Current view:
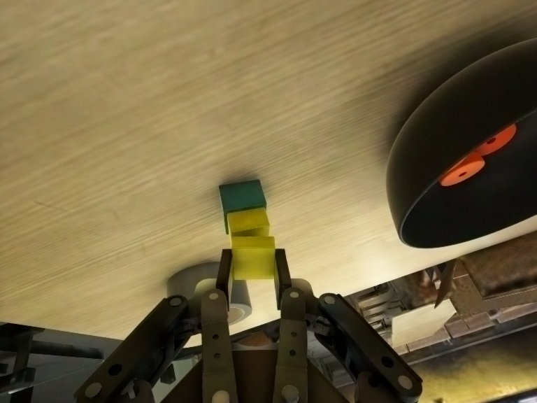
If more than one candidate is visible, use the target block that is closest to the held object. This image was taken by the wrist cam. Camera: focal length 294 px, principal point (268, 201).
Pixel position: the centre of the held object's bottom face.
(253, 252)

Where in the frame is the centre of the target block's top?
(250, 240)

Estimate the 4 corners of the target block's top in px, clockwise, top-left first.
(230, 232), (270, 225), (267, 247), (232, 254)

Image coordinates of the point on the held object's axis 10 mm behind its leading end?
(253, 263)

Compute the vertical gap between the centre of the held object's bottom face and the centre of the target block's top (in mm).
12.2 mm

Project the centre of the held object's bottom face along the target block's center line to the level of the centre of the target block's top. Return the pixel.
(250, 237)

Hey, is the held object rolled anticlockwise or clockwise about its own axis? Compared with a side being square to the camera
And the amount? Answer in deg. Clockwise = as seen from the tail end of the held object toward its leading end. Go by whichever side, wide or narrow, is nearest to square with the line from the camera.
Anticlockwise, 1°

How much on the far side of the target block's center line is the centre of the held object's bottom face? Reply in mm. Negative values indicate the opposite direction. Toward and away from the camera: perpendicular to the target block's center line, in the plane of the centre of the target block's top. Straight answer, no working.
-5.0

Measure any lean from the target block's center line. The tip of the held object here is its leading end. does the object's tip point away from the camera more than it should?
yes
